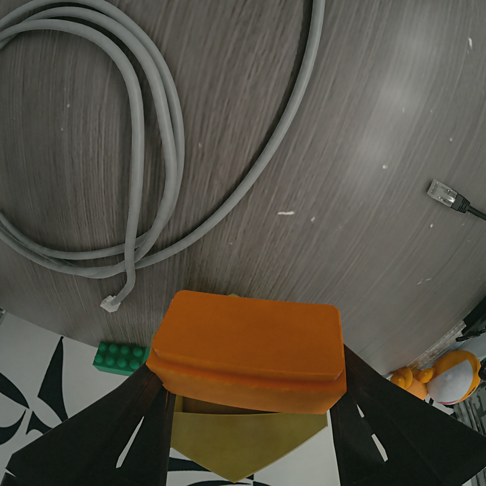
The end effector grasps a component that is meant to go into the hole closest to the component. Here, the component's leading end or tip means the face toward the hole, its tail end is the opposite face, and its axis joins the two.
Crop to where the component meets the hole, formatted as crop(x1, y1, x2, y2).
crop(130, 246, 370, 486)
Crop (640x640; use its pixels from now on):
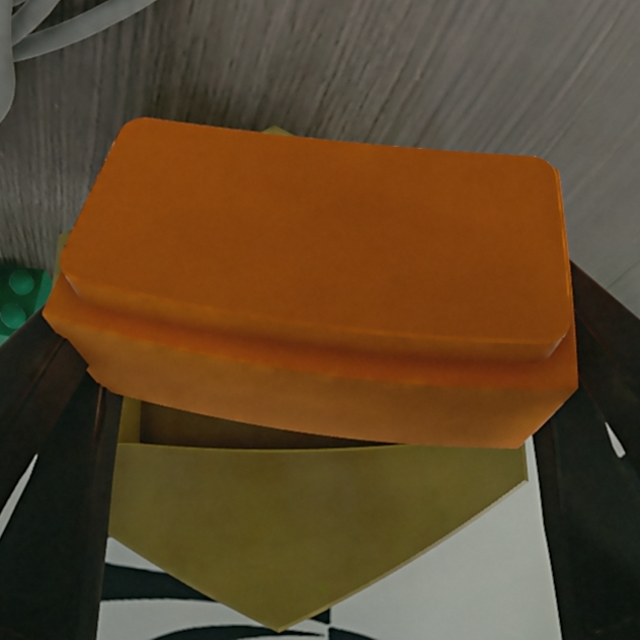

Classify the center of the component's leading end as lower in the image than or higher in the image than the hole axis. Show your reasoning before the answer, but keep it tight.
Leading end at (321, 337), hole at (274, 369)
Gap along the axis ≈ 31.2 mm
Pushed straight in, it lands at (322, 358)
Its miss has a component of 10.8 px up in the image
Scale that way ≈ 4.59 px/mm
Offset = 10.8 / 4.59 = 2.4 mm
So: Higher

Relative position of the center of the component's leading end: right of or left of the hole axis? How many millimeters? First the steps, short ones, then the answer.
Leading end at (321, 337), hole at (274, 369)
Gap along the axis ≈ 31.2 mm
Pushed straight in, it lands at (322, 358)
Its miss has a component of 47.7 px right
Scale that way ≈ 4.88 px/mm
Offset = 47.7 / 4.88 = 9.8 mm
So: 9.8 mm right

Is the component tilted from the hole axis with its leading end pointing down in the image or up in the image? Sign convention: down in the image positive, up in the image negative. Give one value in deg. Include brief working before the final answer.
Leading end at (321, 337)
30 mm back along its center line: (319, 243)
If it were straight, that would be at (320, 301)
The difference has a component of 60.1 px up in the image
At about 7.75 px/mm, that's 60.1 / 7.75 = 7.8 mm
Its tail end leans asin(7.8 / 30) = 15° that way, so its leading end points down in the image
So: +15

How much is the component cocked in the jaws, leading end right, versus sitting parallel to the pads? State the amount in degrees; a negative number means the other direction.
-1

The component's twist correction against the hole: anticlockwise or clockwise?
The twist correction is anticlockwise.

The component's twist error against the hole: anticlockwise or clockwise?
The twist error is clockwise.

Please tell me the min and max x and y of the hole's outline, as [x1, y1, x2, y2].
[112, 281, 443, 443]

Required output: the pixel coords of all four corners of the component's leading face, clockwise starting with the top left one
(162, 226), (517, 266), (519, 448), (102, 390)

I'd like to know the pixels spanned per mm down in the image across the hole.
4.6

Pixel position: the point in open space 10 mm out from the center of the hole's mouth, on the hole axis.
(270, 364)
